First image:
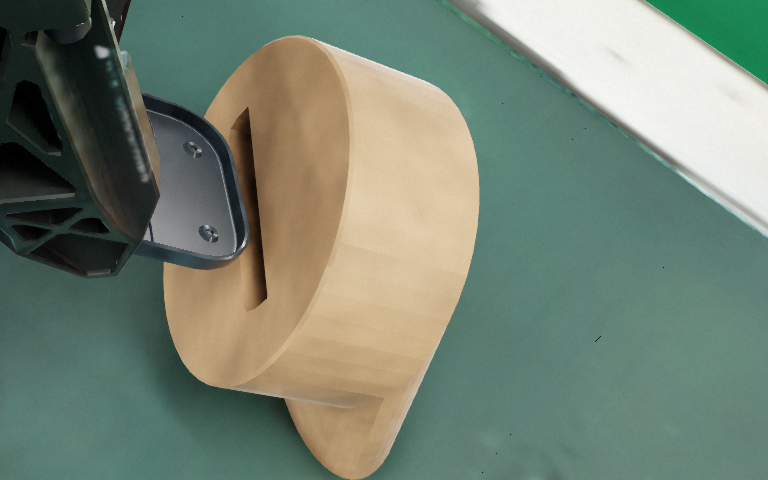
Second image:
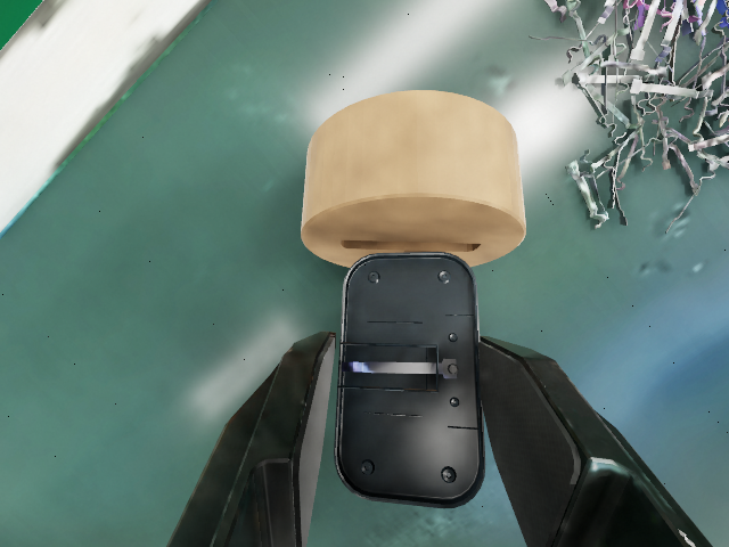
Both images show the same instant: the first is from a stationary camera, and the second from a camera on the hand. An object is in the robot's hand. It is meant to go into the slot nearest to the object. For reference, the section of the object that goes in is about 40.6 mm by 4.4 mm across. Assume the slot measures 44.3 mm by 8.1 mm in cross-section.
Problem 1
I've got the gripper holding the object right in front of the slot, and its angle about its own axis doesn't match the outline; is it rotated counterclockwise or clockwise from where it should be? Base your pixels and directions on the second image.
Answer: It's rotated 10° counterclockwise from where it should be.

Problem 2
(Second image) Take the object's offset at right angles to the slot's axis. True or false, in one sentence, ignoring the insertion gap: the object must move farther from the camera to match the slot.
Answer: True, it must move farther from the camera.
